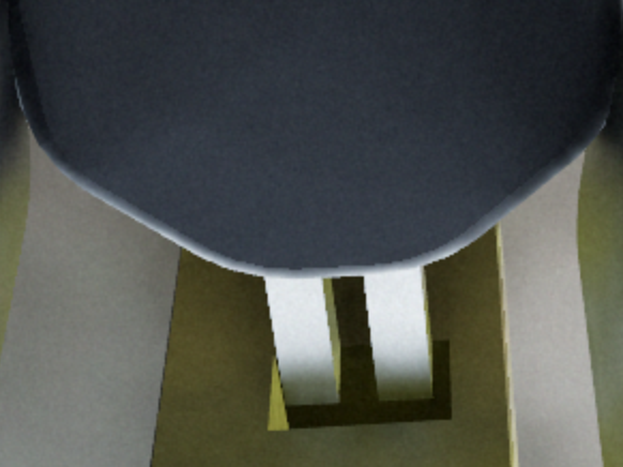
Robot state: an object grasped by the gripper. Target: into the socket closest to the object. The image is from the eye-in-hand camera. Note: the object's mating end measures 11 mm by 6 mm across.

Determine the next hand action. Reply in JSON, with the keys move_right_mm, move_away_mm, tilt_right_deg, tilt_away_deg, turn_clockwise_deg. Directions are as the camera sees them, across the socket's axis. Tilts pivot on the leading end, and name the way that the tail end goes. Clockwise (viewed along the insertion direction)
{"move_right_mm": 0.0, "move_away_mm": 0.1, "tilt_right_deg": -1, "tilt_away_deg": 0, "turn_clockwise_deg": 0}
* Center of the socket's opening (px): x=360, y=384
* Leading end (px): x=359, y=374
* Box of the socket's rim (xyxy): [268, 339, 451, 430]
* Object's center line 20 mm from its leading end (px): x=332, y=165
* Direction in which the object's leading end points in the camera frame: [0.13, 0.80, 0.59]
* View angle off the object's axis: 47°
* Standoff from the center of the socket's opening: 1.1 mm
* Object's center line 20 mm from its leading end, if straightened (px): x=326, y=164
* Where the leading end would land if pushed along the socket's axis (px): x=360, y=385
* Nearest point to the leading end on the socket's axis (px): x=358, y=373
